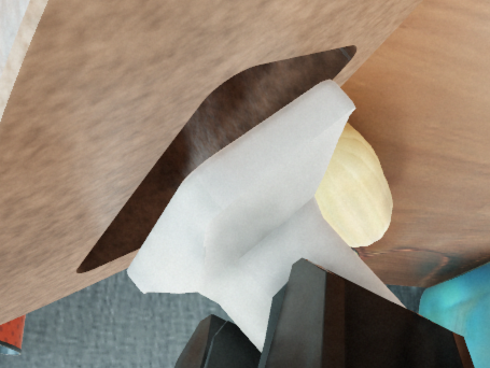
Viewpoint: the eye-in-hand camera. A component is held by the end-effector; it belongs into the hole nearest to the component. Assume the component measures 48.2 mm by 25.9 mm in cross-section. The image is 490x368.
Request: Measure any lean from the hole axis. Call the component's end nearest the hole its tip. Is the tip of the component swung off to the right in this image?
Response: No.

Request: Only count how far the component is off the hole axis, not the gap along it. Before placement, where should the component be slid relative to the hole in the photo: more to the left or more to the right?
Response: It should be slid more to the right.

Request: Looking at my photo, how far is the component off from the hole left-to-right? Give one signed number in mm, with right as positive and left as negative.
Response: -0.8 mm

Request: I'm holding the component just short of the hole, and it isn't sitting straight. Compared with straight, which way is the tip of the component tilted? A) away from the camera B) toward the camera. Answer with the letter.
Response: B

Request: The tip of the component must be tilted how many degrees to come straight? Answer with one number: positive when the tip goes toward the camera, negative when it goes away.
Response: -5°

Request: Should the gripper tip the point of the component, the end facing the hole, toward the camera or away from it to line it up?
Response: Away from it
